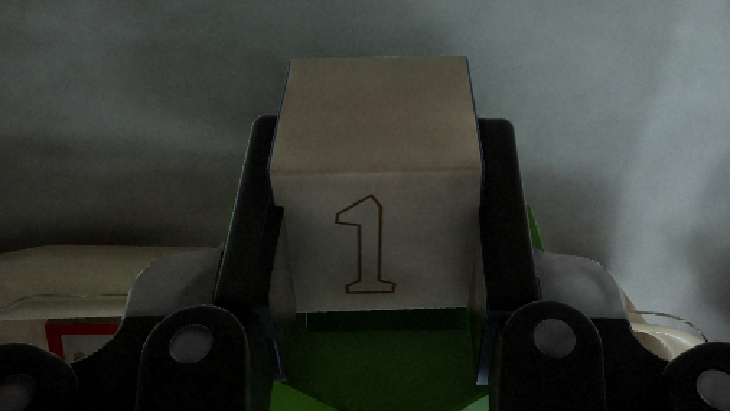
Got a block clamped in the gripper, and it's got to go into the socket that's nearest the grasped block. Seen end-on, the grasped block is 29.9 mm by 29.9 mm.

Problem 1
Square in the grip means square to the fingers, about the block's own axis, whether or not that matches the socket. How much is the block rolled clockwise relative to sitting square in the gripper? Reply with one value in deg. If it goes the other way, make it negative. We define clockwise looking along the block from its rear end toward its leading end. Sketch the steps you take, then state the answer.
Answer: Across its leading end, its midline runs from (300,248) to (469,243)
Square in the fingers, that would run from (300,248) to (469,243)
So it's rolled about 0°
So: 0
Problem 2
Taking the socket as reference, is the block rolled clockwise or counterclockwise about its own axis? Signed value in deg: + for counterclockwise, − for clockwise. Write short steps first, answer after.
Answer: Across its leading end, its midline runs from (300,248) to (469,243)
Matched to the socket, that would run from (299,252) to (469,239)
So it's rolled about 3° clockwise
So: -3
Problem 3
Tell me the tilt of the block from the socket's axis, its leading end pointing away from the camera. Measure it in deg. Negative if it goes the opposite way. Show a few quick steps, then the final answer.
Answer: If it were straight, the block would be seen about 45° from end-on
It's seen about 45° from end-on
Its rear end leans 45 - 45 = 0°
So: 0
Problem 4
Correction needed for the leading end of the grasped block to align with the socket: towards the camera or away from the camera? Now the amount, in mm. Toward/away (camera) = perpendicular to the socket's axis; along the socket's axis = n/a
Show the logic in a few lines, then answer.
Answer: Leading end at (385,245), socket at (391,265)
Gap along the axis ≈ 9.6 mm
Pushed straight in, it lands at (381,282)
Its miss has a component of 18.8 px towards the camera
Scale that way ≈ 3.94 px/mm
Offset = 18.8 / 3.94 = 4.8 mm
So: away, 4.8 mm
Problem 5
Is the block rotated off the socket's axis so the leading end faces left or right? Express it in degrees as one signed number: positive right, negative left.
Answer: 7
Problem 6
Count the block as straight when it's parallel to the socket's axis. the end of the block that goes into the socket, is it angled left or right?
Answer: right
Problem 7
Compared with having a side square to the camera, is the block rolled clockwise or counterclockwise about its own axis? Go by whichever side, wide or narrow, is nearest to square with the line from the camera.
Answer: clockwise
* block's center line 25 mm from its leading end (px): (378,131)
